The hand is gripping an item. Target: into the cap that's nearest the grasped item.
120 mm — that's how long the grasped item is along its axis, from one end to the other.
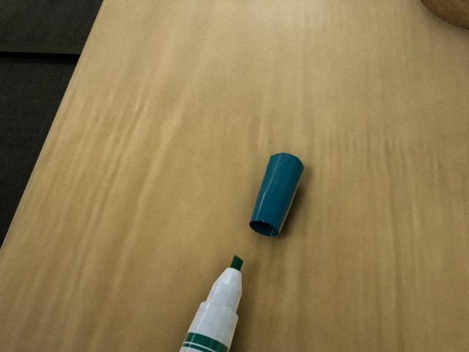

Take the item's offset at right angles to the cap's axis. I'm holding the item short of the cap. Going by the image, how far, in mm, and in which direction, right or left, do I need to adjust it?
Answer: 6 mm, right
